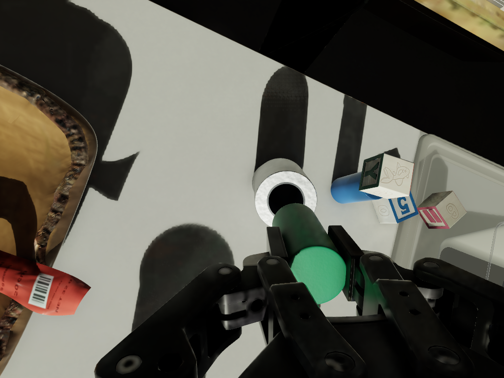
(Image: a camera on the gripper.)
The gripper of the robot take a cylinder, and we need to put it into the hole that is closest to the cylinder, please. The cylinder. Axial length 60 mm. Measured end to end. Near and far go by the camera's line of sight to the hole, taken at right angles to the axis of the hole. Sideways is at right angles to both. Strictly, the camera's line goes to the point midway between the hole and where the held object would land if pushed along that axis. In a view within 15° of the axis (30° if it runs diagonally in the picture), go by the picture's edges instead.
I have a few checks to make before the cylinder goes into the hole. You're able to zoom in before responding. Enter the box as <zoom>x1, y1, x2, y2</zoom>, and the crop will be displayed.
<zoom>200, 130, 380, 310</zoom>
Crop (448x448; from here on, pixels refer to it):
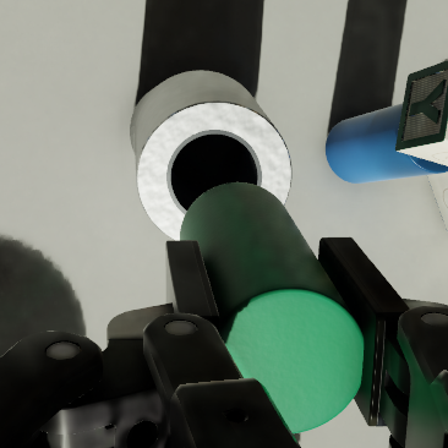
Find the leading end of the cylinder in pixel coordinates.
[236, 237]
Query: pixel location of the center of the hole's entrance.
[214, 177]
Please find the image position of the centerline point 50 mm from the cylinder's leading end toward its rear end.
[274, 331]
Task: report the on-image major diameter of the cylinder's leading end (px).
114 px
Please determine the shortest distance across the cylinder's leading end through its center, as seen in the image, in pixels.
108 px
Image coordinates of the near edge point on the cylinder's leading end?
[217, 184]
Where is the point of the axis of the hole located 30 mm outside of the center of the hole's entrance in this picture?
[225, 208]
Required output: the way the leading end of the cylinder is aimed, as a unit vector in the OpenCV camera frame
[-0.02, -0.25, 0.97]
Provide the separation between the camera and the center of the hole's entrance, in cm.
27.1 cm
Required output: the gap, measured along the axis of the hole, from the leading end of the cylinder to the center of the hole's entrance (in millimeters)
70 mm
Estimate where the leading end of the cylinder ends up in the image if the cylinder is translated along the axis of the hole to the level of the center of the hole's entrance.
[207, 158]
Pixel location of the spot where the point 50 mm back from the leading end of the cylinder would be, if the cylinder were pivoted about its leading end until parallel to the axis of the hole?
[271, 336]
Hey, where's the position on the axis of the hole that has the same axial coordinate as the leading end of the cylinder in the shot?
[244, 262]
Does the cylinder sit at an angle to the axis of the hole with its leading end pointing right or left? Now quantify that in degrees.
left, 1 degree
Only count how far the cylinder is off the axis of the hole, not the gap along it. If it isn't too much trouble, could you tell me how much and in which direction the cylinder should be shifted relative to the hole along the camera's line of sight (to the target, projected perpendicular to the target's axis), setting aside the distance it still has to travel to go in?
7 mm away from the camera
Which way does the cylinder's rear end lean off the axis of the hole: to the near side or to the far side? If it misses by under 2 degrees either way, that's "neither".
neither
